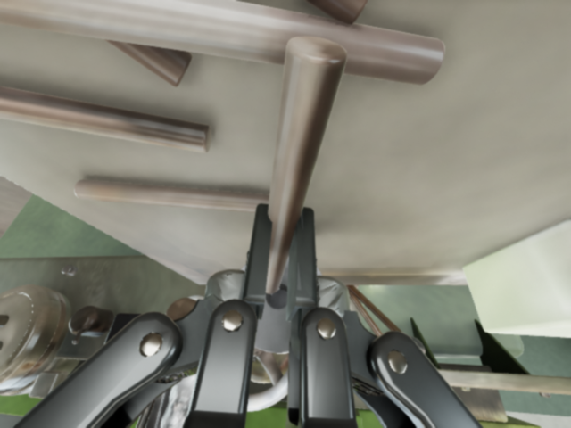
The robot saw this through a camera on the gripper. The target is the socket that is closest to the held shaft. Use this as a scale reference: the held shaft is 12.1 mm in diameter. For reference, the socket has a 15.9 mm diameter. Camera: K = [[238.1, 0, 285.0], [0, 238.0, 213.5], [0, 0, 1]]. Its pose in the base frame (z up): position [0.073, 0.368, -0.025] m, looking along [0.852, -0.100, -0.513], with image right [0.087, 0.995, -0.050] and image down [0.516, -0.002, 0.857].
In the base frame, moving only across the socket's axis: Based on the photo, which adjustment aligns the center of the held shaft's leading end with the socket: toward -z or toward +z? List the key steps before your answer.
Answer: Move to the right ≈ 3.9 mm, along [0.00, 1.00, -0.05]
Move toward the bottom of the picture ≈ 4.3 mm, along [0.00, 0.05, 1.00]
z: 3.9 × -0.05 + 4.3 × 1.0 = 4.1 mm
=> +z
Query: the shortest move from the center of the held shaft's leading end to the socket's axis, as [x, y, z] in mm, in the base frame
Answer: [0.0, 4.1, 4.1]
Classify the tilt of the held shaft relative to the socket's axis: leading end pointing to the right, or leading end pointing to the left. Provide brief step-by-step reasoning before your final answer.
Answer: Leading end at x=269, y=284
50 mm back along its center line: x=278, y=242
If it were straight, that would be at x=252, y=253
The difference has a component of 24.2 px to the right
At about 2.28 px/mm, that's 24.2 / 2.28 = 10.6 mm
Its tail end leans asin(10.6 / 50) = 12° that way, so its leading end points to the left
=> Left
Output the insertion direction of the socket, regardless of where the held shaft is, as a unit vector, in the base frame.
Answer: [1.00, 0.00, 0.00]
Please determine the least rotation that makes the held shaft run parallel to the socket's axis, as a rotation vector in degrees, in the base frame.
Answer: [0, 7, 12]
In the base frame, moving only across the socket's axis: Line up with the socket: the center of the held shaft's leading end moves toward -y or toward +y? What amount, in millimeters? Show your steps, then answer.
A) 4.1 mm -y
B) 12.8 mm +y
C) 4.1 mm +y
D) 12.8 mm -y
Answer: Move to the right ≈ 3.9 mm, along [0.00, 1.00, -0.05]
Move toward the bottom of the picture ≈ 4.3 mm, along [0.00, 0.05, 1.00]
y: 3.9 × 1.0 + 4.3 × 0.05 = 4.1 mm
=> C
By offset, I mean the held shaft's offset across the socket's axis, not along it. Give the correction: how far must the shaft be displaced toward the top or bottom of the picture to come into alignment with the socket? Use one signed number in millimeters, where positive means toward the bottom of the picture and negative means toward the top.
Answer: +4.3 mm
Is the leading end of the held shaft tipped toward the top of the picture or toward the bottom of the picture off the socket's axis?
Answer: Down
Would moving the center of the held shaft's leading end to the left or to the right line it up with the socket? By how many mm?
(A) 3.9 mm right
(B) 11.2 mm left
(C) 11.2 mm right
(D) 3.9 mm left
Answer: A
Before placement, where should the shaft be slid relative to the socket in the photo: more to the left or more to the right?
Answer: It should be slid more to the right.
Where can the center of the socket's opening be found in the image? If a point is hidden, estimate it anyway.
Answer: x=278, y=295
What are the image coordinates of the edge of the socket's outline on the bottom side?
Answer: x=277, y=309
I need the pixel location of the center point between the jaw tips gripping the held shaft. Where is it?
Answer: x=282, y=219
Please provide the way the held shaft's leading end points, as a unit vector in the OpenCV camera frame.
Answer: [-0.13, 0.60, 0.79]
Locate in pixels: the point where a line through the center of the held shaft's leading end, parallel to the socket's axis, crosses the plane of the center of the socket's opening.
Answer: x=272, y=288
